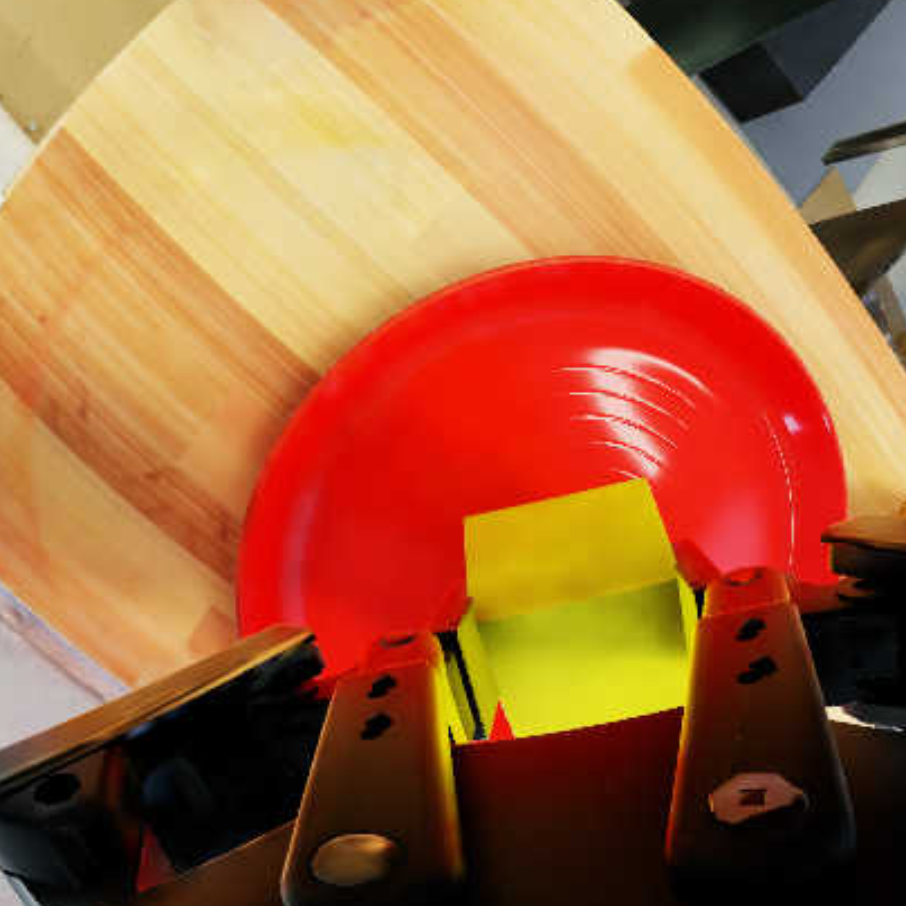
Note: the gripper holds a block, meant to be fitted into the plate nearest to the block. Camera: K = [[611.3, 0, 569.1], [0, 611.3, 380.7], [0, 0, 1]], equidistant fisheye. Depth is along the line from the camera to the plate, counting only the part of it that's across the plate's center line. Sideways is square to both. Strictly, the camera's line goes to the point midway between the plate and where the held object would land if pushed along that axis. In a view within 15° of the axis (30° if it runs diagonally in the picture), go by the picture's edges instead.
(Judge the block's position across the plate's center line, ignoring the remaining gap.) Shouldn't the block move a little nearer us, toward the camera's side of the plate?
No
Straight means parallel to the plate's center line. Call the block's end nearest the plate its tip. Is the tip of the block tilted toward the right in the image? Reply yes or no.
yes
